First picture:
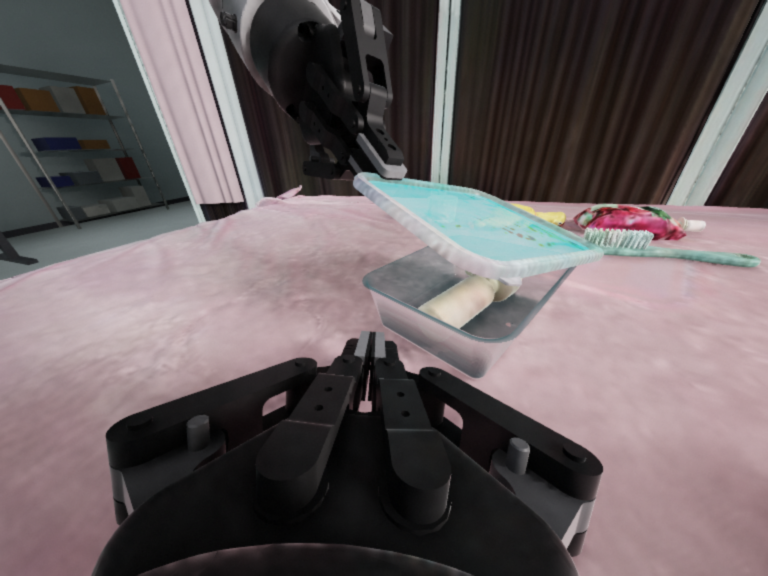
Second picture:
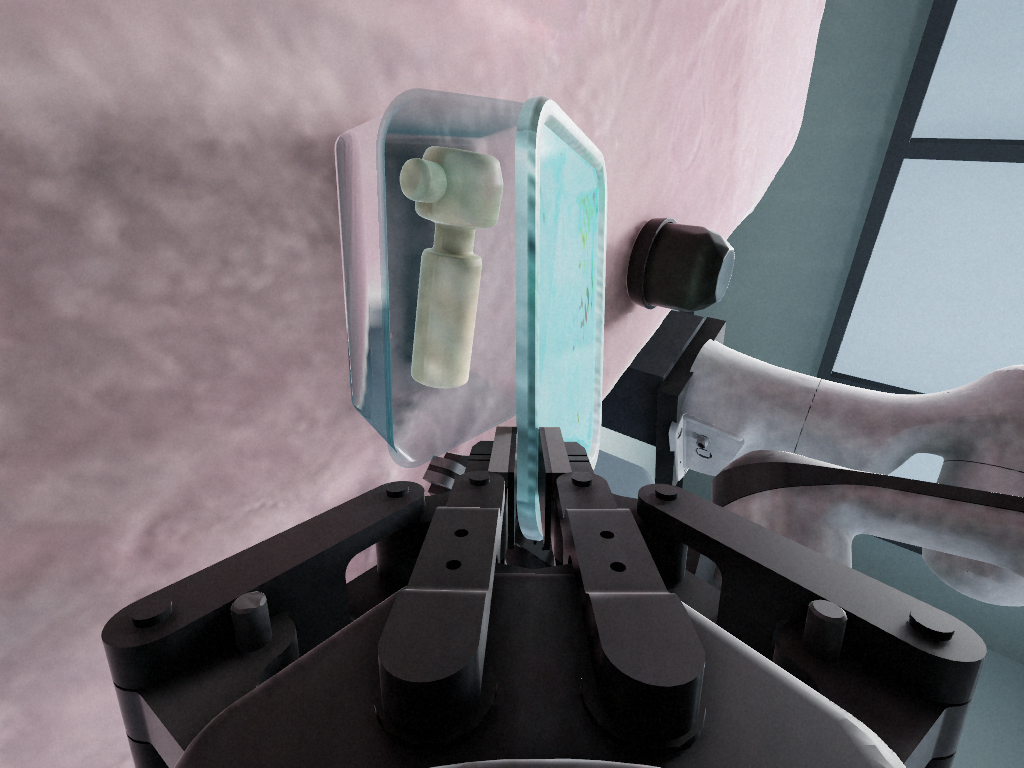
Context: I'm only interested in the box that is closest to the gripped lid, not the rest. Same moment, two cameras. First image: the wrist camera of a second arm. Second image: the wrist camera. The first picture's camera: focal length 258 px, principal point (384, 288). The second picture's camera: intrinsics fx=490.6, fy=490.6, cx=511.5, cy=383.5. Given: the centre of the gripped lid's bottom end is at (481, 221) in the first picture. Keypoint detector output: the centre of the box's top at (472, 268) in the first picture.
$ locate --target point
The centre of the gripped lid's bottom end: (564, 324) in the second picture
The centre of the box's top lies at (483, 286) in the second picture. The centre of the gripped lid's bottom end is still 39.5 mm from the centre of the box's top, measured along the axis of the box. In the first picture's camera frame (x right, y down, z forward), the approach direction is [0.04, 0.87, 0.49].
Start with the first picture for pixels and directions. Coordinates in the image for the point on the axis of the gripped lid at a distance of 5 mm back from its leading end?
(484, 213)

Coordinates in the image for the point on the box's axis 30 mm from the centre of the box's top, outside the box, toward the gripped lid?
(477, 230)

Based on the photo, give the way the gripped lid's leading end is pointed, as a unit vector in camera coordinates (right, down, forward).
[-0.27, 0.79, 0.55]

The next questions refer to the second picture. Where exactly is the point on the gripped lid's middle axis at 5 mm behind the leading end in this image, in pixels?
(576, 325)

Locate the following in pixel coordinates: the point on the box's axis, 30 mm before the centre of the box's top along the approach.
(539, 300)

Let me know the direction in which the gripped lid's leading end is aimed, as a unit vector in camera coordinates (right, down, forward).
[-0.93, -0.05, 0.35]

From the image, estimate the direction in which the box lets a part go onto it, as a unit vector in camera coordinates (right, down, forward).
[-0.79, -0.29, 0.53]

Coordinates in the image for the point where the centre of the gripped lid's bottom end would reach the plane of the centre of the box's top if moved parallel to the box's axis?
(491, 305)

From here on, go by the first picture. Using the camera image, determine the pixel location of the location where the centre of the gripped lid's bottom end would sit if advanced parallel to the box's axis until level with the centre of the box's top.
(473, 274)

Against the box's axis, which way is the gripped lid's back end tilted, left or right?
right

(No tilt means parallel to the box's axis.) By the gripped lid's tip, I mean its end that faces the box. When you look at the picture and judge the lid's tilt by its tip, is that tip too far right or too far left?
The tip is too far left.

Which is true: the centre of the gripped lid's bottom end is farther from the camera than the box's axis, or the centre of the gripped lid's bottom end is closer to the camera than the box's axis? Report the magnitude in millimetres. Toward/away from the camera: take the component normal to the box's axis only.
10.8 mm closer

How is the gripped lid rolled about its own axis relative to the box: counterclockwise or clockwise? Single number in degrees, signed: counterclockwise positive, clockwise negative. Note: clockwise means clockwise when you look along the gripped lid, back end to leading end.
-7.9

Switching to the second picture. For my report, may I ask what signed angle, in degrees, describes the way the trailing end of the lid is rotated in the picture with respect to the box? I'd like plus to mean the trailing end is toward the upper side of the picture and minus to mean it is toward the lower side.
+13.4°
